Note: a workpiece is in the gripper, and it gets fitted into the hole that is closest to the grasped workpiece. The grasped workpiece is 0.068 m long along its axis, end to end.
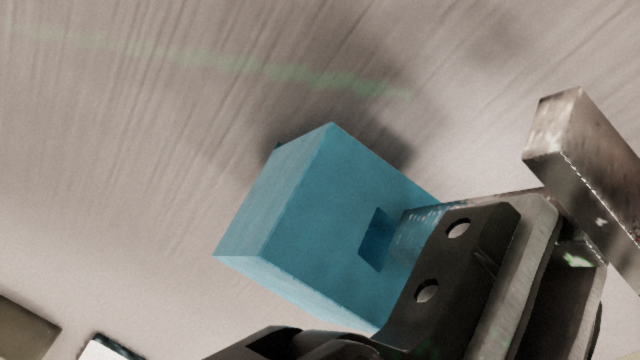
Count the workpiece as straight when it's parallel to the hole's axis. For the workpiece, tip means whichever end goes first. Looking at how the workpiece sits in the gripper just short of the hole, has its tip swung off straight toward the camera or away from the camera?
Its tip has swung 4° toward the camera.
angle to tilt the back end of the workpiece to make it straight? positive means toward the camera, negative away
+4°
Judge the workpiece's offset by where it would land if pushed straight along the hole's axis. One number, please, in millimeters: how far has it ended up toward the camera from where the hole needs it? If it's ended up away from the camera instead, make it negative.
-5.1 mm
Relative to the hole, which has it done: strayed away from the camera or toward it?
away
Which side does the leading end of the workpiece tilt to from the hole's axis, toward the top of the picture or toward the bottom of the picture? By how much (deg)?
1 degree down
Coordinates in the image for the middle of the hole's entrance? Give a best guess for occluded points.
[378, 239]
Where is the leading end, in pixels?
[404, 239]
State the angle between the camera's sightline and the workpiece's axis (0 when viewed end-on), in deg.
39
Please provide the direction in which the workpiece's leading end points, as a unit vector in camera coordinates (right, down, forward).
[-0.50, 0.14, 0.86]
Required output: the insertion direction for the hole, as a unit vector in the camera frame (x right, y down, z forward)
[-0.43, 0.12, 0.90]
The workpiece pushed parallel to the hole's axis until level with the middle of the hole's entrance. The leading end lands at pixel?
[393, 239]
